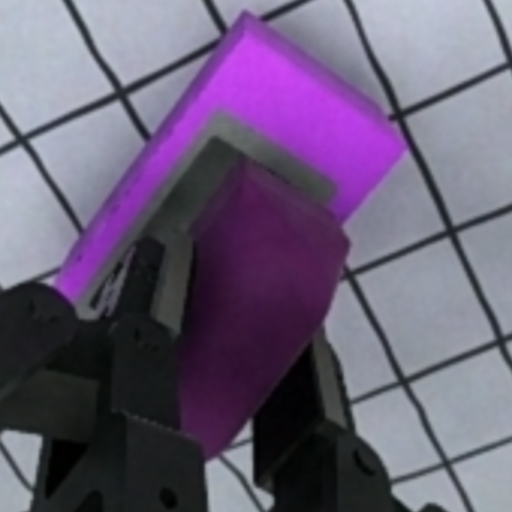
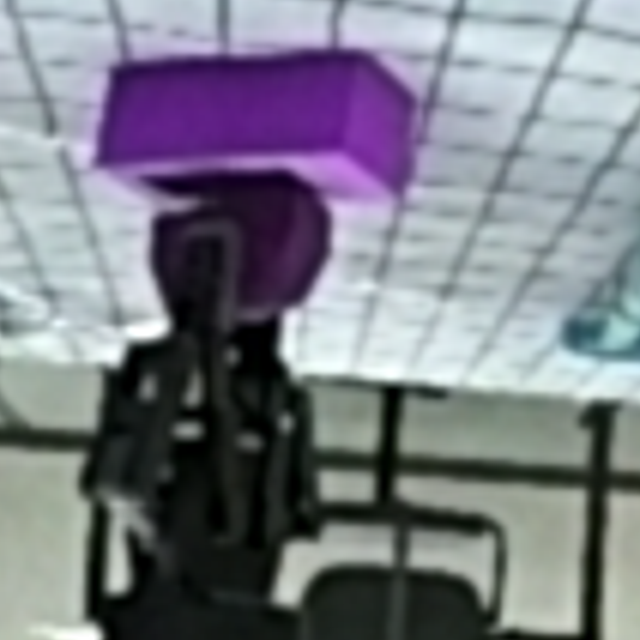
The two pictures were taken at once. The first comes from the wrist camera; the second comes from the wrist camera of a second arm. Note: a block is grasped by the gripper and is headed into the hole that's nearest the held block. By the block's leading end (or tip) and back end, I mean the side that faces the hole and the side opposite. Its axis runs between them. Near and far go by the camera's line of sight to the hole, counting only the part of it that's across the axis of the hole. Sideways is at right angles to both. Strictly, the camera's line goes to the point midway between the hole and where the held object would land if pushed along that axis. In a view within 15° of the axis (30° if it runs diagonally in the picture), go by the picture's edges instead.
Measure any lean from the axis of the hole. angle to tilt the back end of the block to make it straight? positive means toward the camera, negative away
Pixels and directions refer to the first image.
-6°
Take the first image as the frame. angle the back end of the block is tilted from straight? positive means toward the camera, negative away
+6°
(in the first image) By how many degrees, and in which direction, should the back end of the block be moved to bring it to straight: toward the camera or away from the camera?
6°, away from the camera
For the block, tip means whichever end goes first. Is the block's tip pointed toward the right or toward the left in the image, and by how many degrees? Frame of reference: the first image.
Toward the left, 4°
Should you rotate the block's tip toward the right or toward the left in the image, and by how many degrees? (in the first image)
Toward the right, 4°
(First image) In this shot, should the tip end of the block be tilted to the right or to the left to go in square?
It should be tilted to the right.
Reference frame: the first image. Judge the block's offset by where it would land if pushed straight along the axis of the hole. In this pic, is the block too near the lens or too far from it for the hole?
Too far
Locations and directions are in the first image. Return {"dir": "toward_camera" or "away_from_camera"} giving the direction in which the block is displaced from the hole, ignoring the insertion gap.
{"dir": "away_from_camera"}
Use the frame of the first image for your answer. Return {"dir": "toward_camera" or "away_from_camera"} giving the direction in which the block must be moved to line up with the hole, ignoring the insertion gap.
{"dir": "toward_camera"}
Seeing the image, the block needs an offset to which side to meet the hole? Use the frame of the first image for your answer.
The left
